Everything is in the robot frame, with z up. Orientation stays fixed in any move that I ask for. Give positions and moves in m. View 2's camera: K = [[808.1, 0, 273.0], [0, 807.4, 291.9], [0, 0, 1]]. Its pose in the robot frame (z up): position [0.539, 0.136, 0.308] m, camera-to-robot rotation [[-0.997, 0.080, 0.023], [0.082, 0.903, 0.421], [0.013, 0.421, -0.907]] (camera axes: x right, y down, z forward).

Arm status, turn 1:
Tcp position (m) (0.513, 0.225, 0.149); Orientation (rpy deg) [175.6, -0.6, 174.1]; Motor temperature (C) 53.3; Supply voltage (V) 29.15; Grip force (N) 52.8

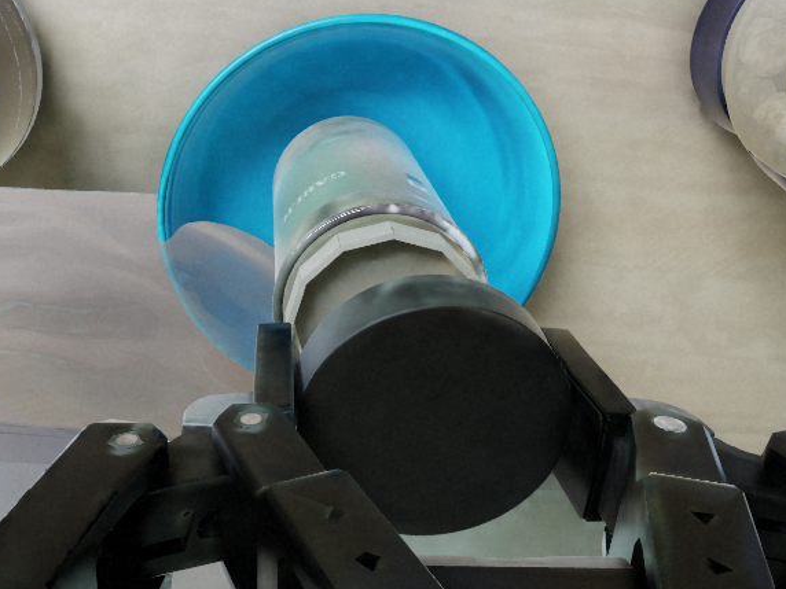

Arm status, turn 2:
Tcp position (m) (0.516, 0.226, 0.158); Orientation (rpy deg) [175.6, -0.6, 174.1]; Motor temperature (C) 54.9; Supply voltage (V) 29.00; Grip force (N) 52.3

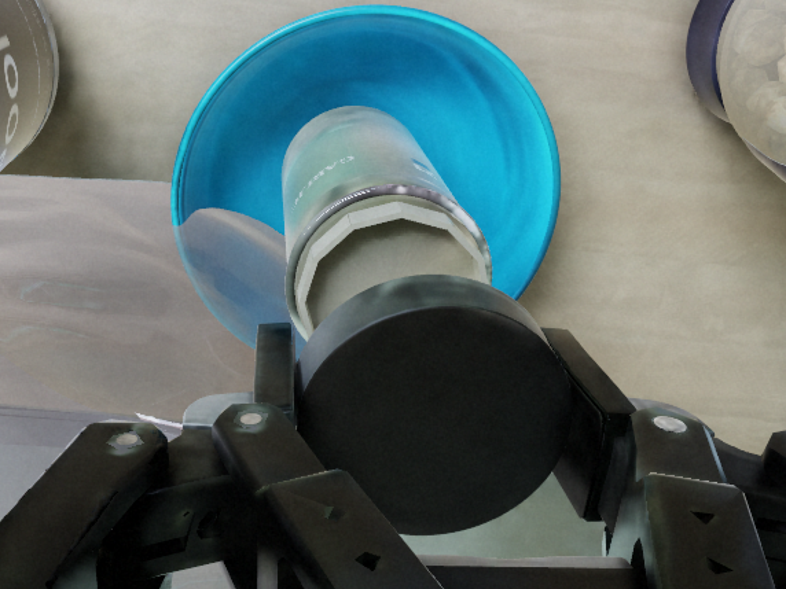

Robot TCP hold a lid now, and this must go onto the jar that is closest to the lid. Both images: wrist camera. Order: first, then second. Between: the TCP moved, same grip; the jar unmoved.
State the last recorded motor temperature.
54.9 C
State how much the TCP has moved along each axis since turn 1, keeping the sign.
(0.003, 0.001, 0.009)
